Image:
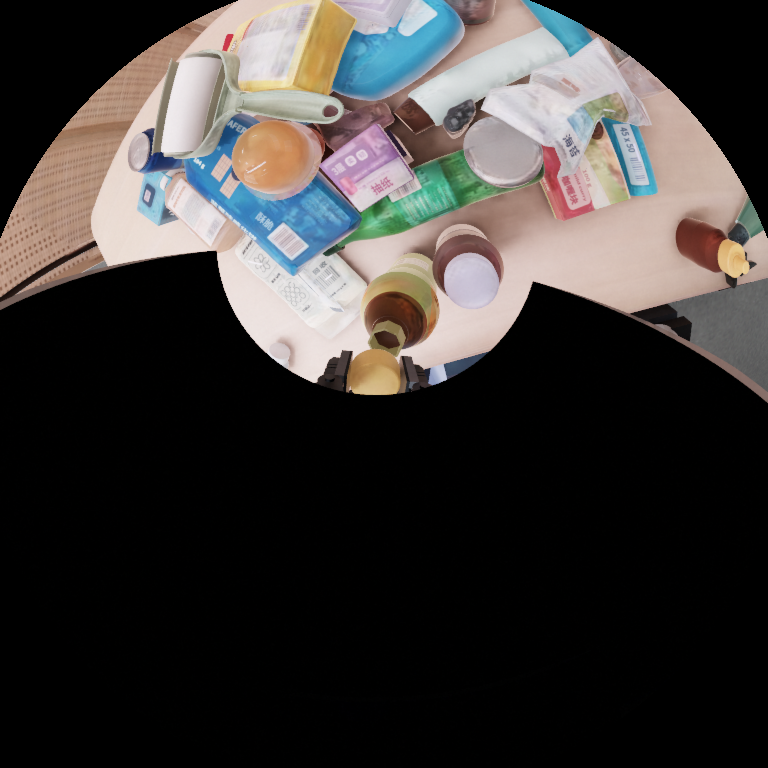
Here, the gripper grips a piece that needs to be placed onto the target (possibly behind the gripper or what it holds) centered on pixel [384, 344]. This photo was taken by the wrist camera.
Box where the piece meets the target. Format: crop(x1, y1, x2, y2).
crop(340, 320, 440, 420)
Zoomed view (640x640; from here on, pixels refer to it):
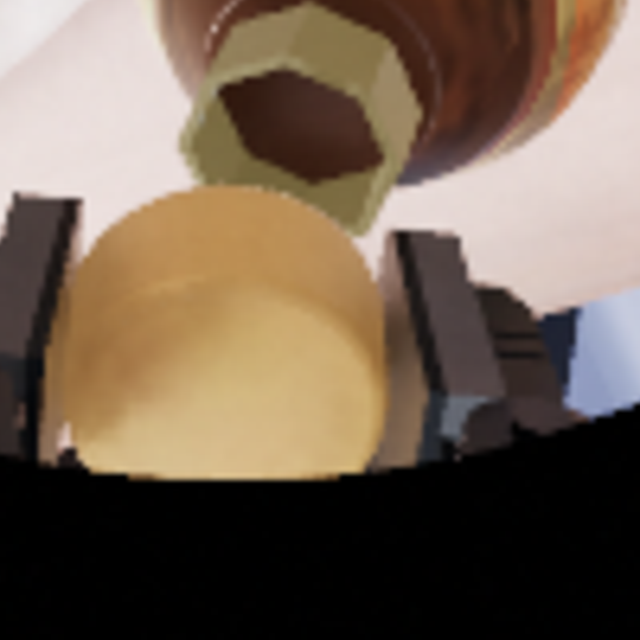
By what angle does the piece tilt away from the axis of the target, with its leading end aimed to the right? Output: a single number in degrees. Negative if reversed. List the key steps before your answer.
Leading end at [225, 311]
10 mm back along its center line: [223, 373]
If it were straight, that would be at [199, 371]
The difference has a component of 23.2 px to the right
At about 10.57 px/mm, that's 23.2 / 10.57 = 2.2 mm
Its tail end leans asin(2.2 / 10) = 13° that way, so its leading end points to the left
Answer: -13
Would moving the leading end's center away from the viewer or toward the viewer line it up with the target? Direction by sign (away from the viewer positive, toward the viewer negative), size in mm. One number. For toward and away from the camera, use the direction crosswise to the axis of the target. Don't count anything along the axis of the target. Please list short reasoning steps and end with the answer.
Leading end at [225, 311], target at [287, 157]
Gap along the axis ≈ 27.8 mm
Pushed straight on, it lands at [286, 169]
Its miss has a component of 12.0 px away from the viewer
Scale that way ≈ 7.53 px/mm
Offset = 12.0 / 7.53 = 1.6 mm
Answer: -1.6
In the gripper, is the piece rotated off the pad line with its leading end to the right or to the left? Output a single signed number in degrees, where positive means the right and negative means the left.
-1
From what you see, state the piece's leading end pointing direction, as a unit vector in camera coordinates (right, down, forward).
[-0.01, -0.63, 0.78]
